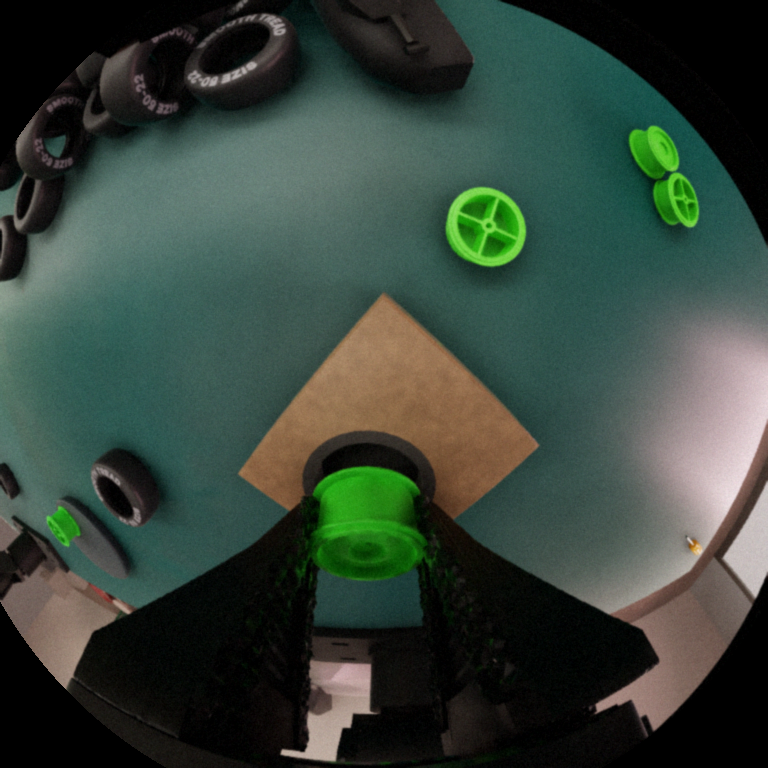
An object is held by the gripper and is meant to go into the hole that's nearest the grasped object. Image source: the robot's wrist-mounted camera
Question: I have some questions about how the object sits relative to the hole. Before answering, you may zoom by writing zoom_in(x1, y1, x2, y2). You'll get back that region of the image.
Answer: zoom_in(290, 400, 490, 600)
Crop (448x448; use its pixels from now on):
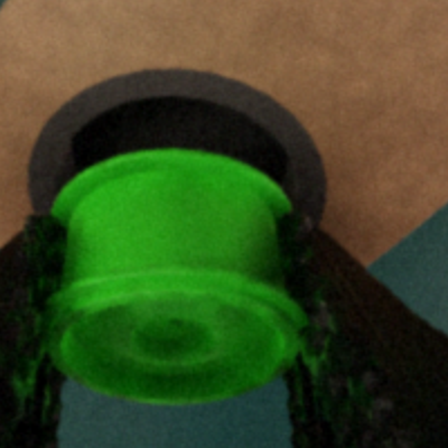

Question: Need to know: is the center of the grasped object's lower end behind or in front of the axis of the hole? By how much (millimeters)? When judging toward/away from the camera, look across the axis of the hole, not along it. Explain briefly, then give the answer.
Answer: Leading end at (172, 224), hole at (175, 200)
Gap along the axis ≈ 4.5 mm
Pushed straight in, it lands at (173, 205)
Its miss has a component of 4.7 px away from the viewer
Scale that way ≈ 5.15 px/mm
Offset = 4.7 / 5.15 = 0.9 mm
So: Behind, 0.9 mm

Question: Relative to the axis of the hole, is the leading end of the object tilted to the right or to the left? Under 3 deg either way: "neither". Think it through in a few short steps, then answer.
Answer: Leading end at (172, 224)
20 mm back along its center line: (173, 345)
If it were straight, that would be at (163, 328)
The difference has a component of 11.5 px to the right
At about 8.23 px/mm, that's 11.5 / 8.23 = 1.4 mm
Its rear end leans asin(1.4 / 20) = 4° that way, so its leading end points to the left
So: Left

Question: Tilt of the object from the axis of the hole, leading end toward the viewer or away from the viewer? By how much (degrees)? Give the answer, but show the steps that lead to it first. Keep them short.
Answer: If it were straight, the object would be seen about 41° from end-on
It's seen about 51° from end-on
Its rear end leans 51 - 41 = 10° away from the viewer, so its leading end points toward the viewer
So: Toward, 10 deg
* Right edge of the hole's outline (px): (296, 208)
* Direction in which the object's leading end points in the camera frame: [-0.05, -0.49, 0.87]
